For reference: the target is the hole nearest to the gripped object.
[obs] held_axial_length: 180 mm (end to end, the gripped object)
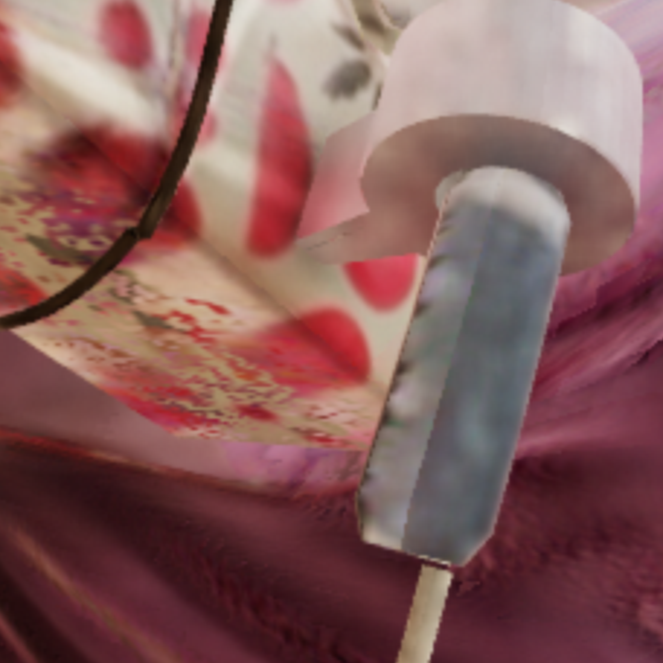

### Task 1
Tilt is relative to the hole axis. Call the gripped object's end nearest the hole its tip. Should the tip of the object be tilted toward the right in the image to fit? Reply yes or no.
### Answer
no
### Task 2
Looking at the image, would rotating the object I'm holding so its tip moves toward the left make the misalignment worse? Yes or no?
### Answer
No
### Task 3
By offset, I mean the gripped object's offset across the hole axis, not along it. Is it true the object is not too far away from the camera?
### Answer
Yes
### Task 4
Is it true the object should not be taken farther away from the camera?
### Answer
No
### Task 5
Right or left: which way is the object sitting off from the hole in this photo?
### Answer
right
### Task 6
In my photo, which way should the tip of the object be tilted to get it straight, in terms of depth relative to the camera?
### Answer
Away from the camera
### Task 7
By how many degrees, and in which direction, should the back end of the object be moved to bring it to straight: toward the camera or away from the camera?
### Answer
11.1°, toward the camera
